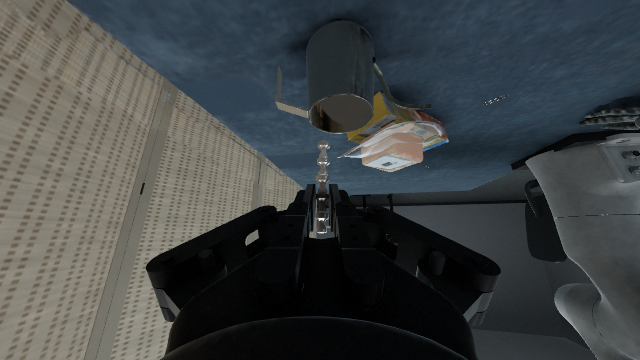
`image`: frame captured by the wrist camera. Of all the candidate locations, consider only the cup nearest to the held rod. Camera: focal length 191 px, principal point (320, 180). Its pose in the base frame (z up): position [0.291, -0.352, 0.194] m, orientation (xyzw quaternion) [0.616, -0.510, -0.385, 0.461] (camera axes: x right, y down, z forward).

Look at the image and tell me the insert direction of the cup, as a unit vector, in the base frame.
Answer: [0.00, 0.00, -1.00]

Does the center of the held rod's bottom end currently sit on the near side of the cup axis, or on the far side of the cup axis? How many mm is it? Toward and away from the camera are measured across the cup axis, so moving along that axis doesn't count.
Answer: near side, 9.4 mm

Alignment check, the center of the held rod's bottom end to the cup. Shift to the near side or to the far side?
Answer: far side

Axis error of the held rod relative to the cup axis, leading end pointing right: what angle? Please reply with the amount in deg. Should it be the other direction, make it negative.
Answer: 1

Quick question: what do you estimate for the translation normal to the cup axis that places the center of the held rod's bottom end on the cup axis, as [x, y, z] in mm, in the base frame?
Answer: [-5.0, -18.1, 0.0]

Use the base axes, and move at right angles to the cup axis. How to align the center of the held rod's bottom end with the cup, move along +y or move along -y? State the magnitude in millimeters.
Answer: -y, 18.1 mm

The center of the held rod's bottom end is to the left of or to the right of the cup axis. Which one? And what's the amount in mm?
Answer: left, 16.3 mm

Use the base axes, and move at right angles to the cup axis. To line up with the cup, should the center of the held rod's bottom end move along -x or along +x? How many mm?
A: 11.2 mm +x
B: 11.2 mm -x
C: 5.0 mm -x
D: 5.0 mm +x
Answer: C
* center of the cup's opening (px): (340, 117)
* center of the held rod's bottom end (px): (323, 142)
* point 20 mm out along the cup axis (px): (341, 134)
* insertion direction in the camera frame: [0.00, -0.96, 0.28]
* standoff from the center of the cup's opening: 32.9 mm
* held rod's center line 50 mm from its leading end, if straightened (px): (324, 196)
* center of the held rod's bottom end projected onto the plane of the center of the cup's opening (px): (323, 112)
